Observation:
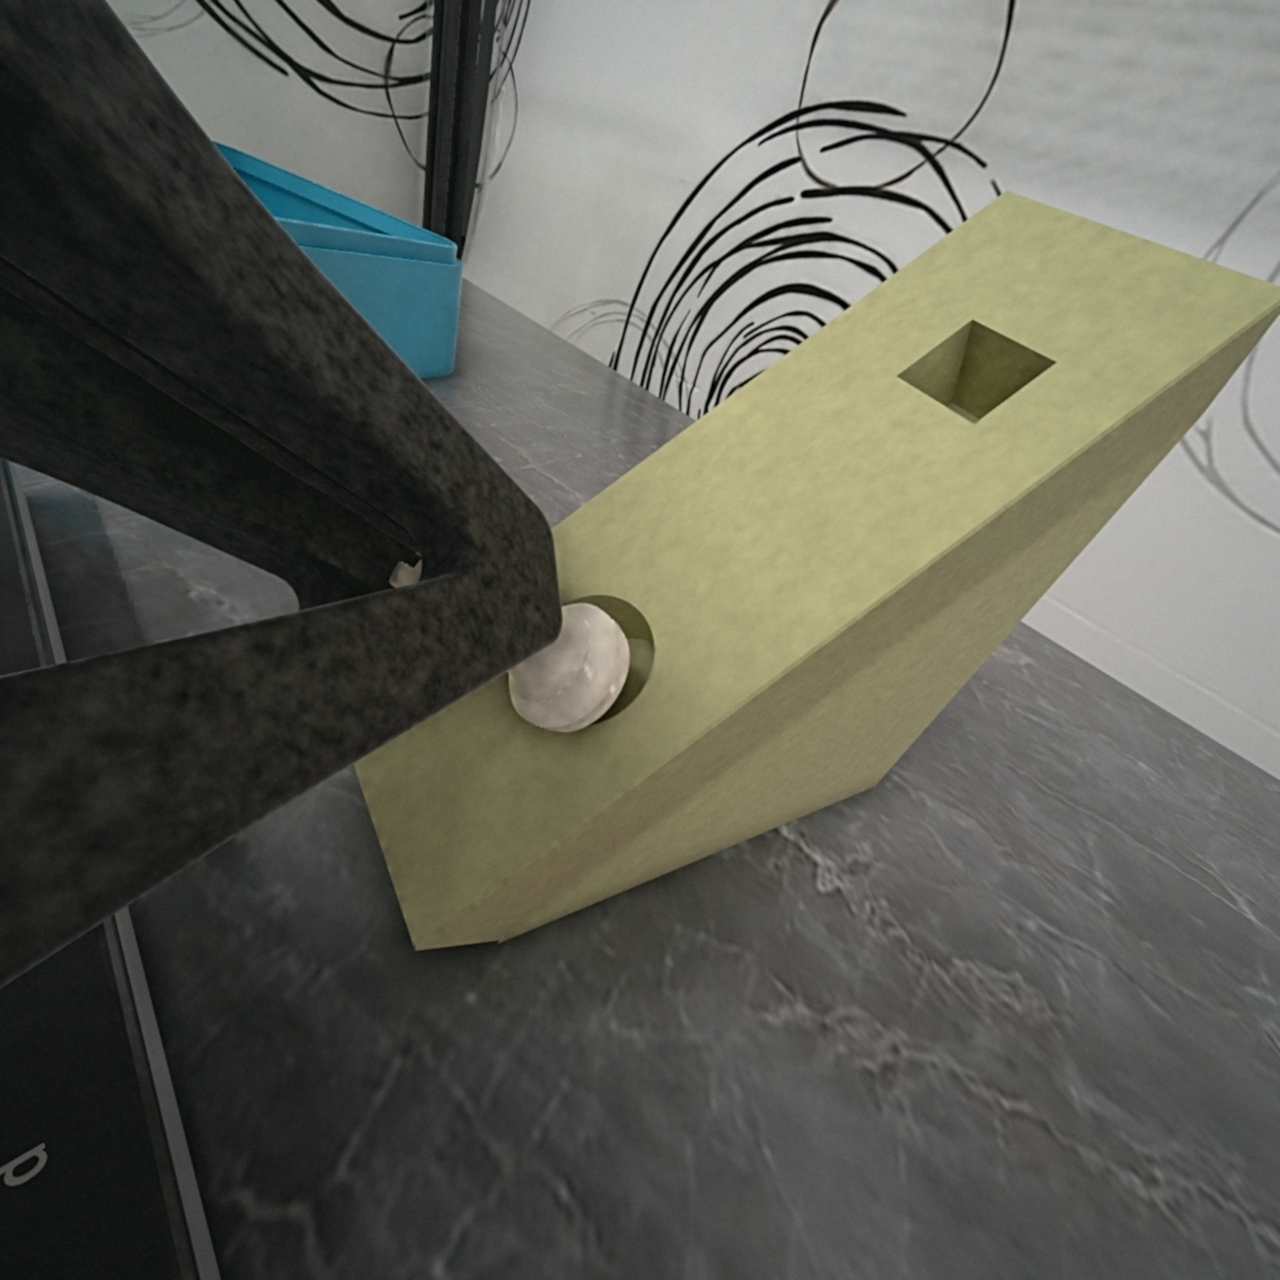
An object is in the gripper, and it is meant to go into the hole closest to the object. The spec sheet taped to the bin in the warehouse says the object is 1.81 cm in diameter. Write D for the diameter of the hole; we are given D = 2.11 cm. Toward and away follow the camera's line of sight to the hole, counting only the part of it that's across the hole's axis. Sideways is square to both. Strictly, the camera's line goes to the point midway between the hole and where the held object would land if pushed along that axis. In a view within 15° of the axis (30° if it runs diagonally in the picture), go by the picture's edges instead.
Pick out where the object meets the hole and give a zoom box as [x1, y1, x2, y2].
[250, 460, 690, 900]
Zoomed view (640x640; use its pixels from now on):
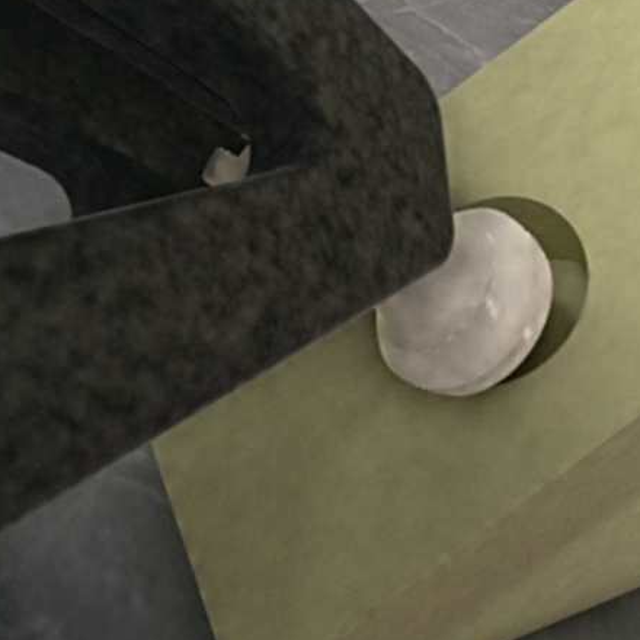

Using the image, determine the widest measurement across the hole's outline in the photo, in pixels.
207

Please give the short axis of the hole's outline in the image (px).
174

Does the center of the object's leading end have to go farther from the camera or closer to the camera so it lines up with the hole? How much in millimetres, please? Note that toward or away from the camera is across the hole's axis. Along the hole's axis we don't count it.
2.8 mm farther

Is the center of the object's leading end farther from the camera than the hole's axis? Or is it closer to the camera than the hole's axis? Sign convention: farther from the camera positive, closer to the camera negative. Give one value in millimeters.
-2.8

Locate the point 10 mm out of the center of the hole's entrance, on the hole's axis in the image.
[448, 246]

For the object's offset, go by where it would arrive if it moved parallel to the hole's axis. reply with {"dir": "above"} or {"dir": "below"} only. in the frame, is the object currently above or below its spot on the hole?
{"dir": "below"}

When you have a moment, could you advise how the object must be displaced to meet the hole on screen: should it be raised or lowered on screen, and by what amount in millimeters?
Raised, 2.4 mm

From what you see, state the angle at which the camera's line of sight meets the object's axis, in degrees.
46.8

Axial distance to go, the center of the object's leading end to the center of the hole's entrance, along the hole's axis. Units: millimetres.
2.5 mm

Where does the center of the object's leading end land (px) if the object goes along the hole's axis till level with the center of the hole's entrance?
[490, 320]

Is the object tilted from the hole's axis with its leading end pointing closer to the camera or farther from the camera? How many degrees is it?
15.0 deg closer

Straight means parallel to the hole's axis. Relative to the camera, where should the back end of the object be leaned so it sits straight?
Toward the camera

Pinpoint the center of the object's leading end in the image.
[480, 312]

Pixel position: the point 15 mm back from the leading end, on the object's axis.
[372, 241]

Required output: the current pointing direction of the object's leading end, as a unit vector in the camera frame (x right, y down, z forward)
[0.54, 0.44, 0.72]

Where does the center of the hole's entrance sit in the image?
[489, 287]
